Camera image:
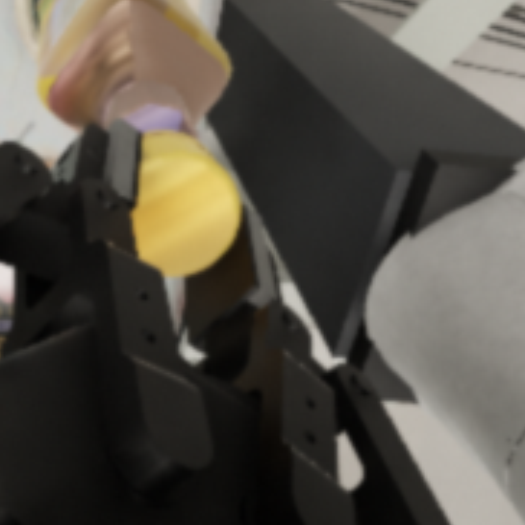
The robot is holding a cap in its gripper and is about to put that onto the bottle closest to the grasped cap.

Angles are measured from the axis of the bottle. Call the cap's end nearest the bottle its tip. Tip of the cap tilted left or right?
Left
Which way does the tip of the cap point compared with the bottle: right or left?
Left
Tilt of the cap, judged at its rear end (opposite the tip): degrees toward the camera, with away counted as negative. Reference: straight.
8°
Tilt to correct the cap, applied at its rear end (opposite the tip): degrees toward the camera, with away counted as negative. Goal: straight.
-8°
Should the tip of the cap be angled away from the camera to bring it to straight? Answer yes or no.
no
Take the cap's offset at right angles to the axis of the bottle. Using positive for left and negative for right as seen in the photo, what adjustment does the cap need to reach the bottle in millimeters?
-2.7 mm
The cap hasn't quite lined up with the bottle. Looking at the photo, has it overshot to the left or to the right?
It has overshot to the left.
